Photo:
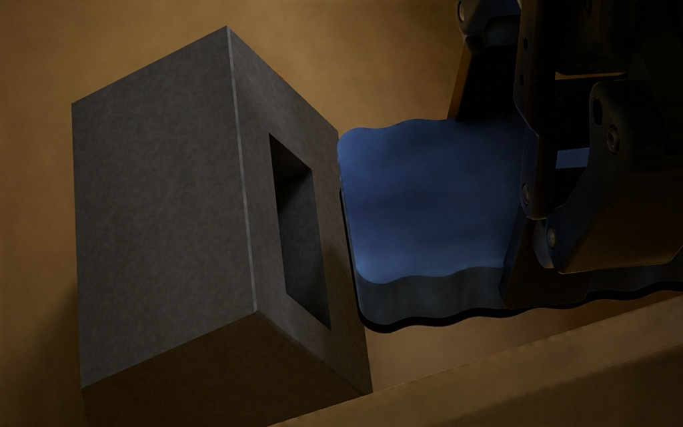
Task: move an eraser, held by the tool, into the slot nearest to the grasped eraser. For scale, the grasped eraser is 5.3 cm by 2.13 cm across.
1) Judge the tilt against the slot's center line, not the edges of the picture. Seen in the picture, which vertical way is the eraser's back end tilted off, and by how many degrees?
Down, 16°
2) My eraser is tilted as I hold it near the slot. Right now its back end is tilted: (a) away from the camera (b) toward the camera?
a
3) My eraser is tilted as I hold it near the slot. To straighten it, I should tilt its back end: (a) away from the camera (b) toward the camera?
b
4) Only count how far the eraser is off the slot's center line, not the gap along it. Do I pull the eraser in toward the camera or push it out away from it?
Push it out away from the camera, 7.7 mm.
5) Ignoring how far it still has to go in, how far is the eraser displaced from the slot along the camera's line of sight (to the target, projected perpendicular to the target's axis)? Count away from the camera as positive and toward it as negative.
-7.7 mm
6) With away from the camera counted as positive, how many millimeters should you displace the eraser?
7.7 mm
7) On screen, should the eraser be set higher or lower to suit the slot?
higher
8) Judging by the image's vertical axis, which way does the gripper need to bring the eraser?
Up
